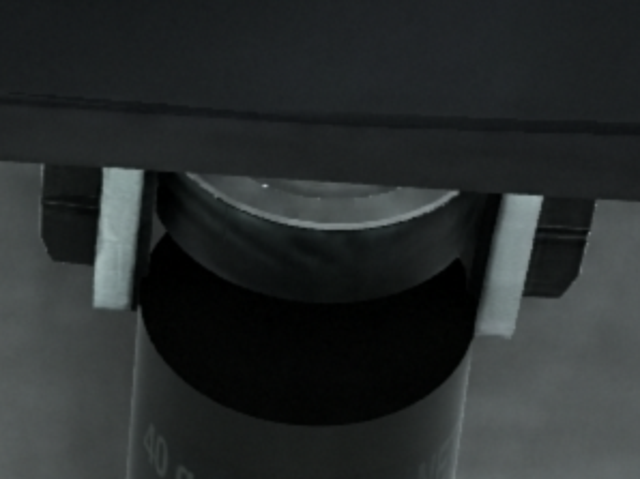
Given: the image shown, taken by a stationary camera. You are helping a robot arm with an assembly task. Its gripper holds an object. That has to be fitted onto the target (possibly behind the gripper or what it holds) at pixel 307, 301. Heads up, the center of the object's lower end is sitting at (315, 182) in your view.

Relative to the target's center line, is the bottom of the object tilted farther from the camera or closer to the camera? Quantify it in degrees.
1° closer

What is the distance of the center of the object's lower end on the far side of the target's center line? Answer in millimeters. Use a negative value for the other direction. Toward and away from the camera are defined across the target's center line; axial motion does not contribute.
+11.6

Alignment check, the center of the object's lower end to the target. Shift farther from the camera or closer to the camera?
closer
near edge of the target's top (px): (295, 426)
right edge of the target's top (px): (477, 318)
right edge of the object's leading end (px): (484, 200)
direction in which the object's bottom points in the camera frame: [-0.08, 0.68, 0.73]

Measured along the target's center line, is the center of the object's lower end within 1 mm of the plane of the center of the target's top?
no
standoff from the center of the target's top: 8.5 mm
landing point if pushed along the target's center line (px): (310, 232)
